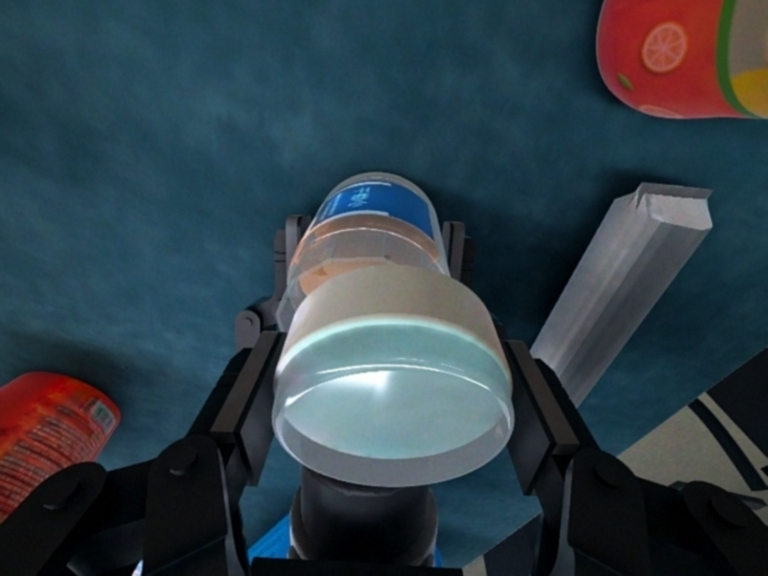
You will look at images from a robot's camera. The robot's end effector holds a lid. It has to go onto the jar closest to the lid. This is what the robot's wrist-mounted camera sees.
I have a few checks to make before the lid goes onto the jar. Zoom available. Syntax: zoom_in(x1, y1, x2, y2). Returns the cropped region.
zoom_in(210, 150, 580, 520)
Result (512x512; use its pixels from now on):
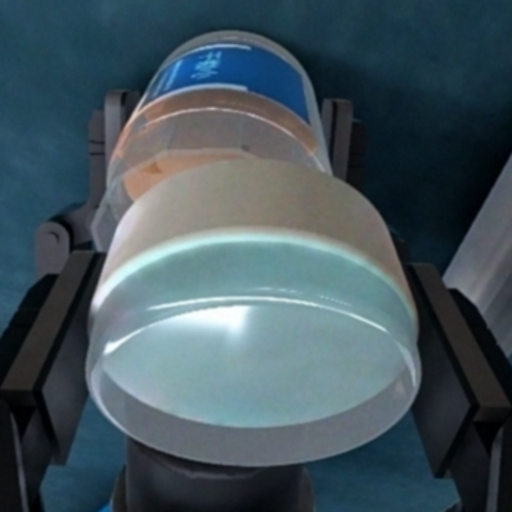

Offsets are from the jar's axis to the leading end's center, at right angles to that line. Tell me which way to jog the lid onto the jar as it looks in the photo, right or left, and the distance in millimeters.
Left, 9.7 millimeters

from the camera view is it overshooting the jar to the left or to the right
to the right

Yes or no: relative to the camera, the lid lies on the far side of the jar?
Yes

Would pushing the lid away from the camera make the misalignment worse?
Yes

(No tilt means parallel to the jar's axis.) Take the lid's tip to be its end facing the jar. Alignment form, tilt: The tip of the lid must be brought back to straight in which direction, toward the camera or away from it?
The tip must be brought back 3° away from the camera.

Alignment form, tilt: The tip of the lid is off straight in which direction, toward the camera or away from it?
The tip is off straight by 3° toward the camera.

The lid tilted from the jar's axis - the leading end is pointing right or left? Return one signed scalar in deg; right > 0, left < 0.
-2

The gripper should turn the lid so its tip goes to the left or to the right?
So the tip goes to the right.
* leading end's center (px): [251, 272]
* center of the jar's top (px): [213, 252]
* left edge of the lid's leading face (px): [112, 265]
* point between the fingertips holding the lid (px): [251, 285]
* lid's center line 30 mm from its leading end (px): [252, 389]
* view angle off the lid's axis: 48°
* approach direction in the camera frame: [0.04, -0.57, 0.82]
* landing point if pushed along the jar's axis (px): [251, 260]
